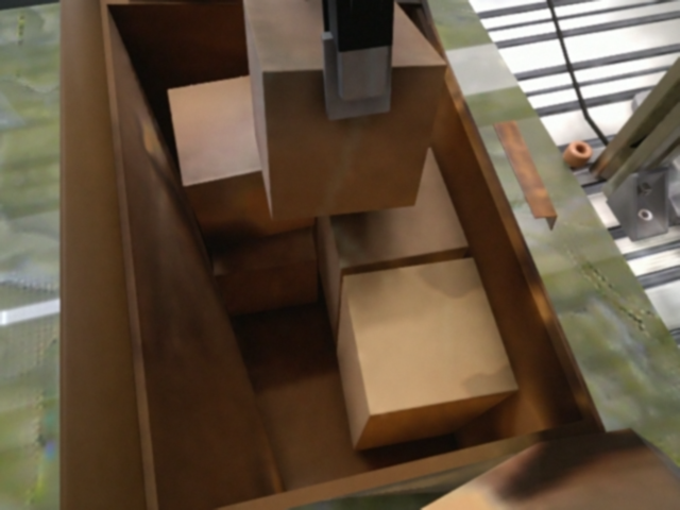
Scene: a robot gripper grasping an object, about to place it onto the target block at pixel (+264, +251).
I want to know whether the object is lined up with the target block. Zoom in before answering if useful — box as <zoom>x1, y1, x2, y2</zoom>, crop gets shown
<zoom>200, 20, 530, 350</zoom>
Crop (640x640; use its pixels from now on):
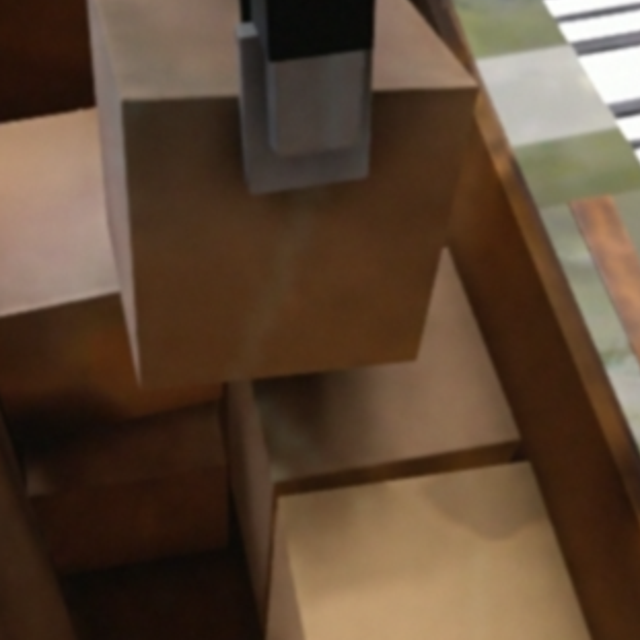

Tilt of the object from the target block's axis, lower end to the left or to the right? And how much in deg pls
5 degrees left

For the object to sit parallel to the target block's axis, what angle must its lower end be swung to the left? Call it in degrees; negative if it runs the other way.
-5

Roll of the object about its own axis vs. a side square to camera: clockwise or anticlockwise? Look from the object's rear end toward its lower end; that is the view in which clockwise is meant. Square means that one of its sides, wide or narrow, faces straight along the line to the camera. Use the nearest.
anticlockwise

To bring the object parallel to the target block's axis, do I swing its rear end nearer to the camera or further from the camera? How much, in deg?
15 degrees nearer

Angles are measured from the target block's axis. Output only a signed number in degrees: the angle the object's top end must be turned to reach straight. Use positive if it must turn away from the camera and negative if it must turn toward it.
-15
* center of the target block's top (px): [125, 450]
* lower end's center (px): [252, 289]
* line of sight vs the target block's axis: 30 degrees
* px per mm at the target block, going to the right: 3.7
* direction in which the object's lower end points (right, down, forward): [-0.08, 0.69, 0.72]
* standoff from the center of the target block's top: 65.1 mm
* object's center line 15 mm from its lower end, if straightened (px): [253, 242]
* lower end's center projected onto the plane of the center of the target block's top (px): [249, 438]
